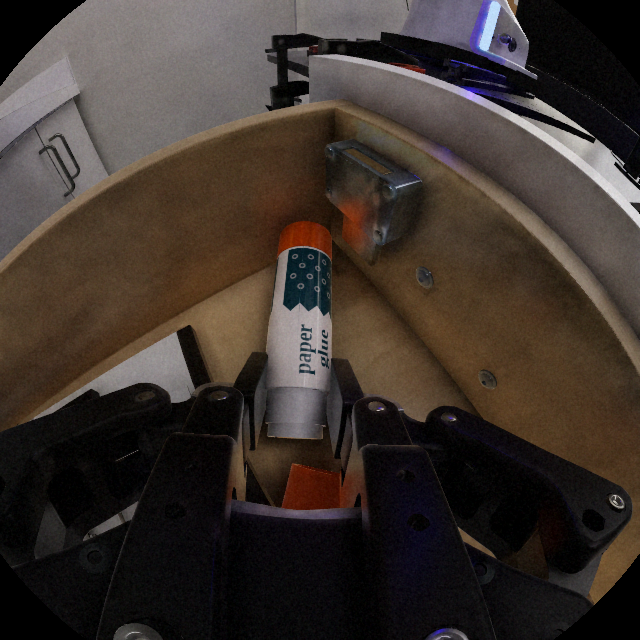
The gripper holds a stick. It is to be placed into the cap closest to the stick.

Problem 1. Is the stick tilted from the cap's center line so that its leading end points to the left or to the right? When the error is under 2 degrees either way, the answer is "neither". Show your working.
Leading end at (295, 438)
50 mm back along its center line: (300, 317)
If it were straight, that would be at (326, 323)
The difference has a component of 25.1 px to the left
At about 2.3 px/mm, that's 25.1 / 2.3 = 10.9 mm
Its tail end leans asin(10.9 / 50) = 13° that way, so its leading end points to the right
So: right
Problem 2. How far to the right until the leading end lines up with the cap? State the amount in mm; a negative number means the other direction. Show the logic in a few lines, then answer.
Leading end at (295, 438), cap at (329, 472)
Gap along the axis ≈ 9.7 mm
Pushed straight in, it lands at (288, 462)
Its miss has a component of 41.9 px to the left
Scale that way ≈ 2.74 px/mm
Offset = 41.9 / 2.74 = 15.3 mm
So: 15.3
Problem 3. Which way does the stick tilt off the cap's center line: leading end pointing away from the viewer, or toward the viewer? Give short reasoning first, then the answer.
If it were straight, the stick would be seen about 93° from end-on
It's seen about 91° from end-on
Its tail end leans 93 - 91 = 2° toward the viewer, so its leading end points away from the viewer
So: away
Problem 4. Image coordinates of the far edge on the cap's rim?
(327, 470)
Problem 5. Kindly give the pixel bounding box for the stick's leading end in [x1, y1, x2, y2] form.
[267, 436, 322, 439]
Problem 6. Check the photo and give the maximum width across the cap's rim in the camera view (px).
66 px
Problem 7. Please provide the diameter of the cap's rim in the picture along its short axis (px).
3 px
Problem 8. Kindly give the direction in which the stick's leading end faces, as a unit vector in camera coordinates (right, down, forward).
[-0.02, 0.90, -0.44]
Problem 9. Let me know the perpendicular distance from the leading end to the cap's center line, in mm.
15.3 mm
